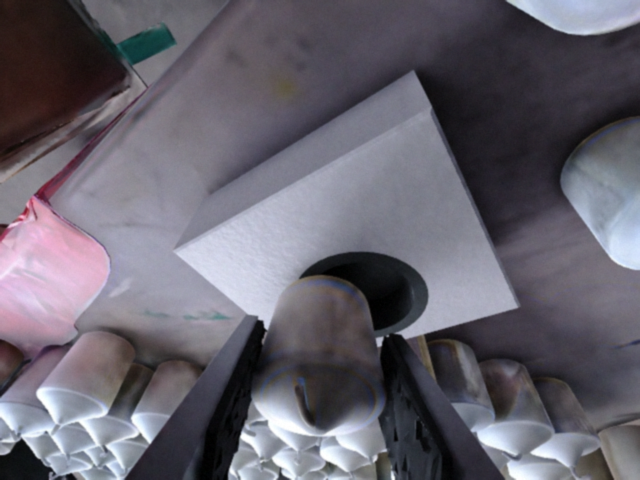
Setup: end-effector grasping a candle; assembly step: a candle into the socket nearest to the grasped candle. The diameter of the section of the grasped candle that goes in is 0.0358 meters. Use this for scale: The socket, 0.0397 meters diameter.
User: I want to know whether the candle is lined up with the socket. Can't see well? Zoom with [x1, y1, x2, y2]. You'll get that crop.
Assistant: [210, 200, 480, 470]
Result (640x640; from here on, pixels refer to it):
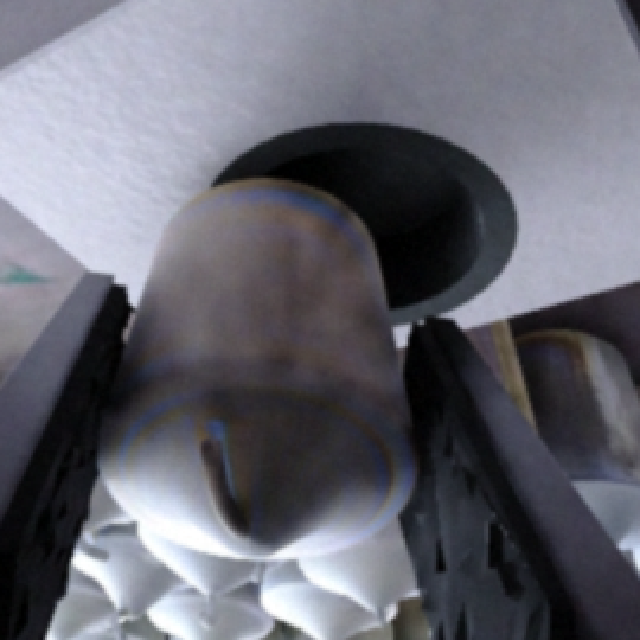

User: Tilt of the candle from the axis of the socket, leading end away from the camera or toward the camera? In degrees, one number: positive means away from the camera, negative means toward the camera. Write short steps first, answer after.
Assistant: Leading end at (267, 257)
30 mm back along its center line: (257, 423)
If it were straight, that would be at (251, 442)
The difference has a component of 17.3 px toward the camera
At about 3.86 px/mm, that's 17.3 / 3.86 = 4.5 mm
Its back end leans asin(4.5 / 30) = 9° that way, so its leading end points away from the camera
Answer: 9

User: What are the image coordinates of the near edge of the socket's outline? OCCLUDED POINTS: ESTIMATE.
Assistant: (363, 148)

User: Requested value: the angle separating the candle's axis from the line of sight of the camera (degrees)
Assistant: 43

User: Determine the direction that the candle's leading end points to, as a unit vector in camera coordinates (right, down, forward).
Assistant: [0.05, -0.53, 0.85]

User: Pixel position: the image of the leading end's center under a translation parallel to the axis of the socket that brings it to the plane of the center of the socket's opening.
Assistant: (268, 239)
